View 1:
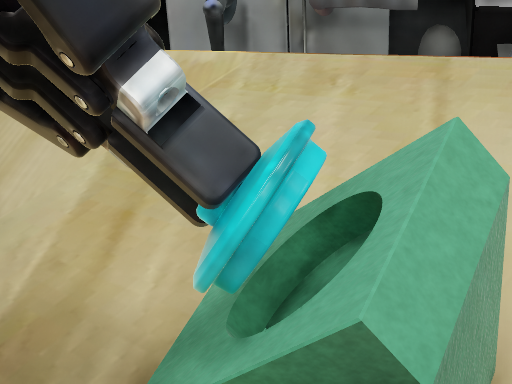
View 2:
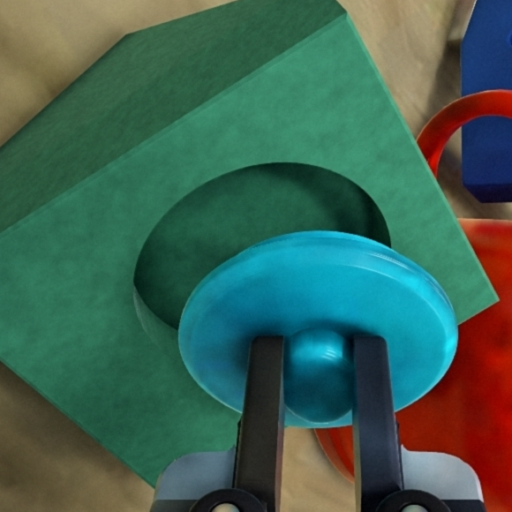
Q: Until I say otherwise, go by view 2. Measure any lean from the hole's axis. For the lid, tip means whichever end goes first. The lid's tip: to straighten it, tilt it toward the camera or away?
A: Away, by 4°.

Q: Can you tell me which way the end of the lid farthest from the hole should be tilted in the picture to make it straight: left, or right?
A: Right

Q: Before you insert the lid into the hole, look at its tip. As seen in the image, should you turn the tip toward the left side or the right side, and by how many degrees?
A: The left side, 17 degrees

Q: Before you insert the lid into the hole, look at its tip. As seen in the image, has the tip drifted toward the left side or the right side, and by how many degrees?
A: The right side, 17 degrees

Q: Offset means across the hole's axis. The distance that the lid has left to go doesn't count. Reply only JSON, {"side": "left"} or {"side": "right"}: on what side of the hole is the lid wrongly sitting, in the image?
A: {"side": "right"}

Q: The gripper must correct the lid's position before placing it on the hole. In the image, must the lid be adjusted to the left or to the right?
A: To the left
